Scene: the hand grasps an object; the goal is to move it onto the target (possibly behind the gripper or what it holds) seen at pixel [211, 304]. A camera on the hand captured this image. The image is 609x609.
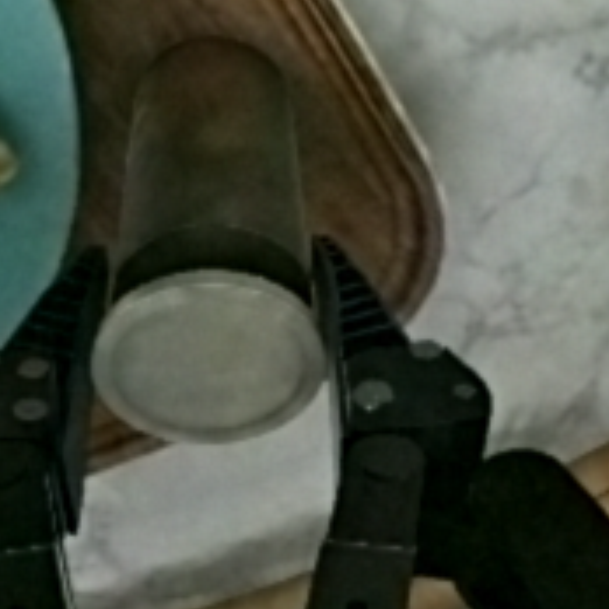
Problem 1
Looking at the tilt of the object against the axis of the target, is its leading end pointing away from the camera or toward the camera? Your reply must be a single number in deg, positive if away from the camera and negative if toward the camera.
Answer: -2
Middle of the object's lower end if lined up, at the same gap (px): (212, 351)
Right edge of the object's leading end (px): (325, 352)
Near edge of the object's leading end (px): (209, 267)
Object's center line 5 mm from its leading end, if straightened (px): (209, 373)

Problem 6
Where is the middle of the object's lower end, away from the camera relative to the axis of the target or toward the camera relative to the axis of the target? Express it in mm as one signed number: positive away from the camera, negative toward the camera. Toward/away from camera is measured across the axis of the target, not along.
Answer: 0.5
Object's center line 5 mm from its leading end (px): (209, 373)
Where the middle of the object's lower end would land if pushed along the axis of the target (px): (209, 306)
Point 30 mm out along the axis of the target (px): (212, 419)
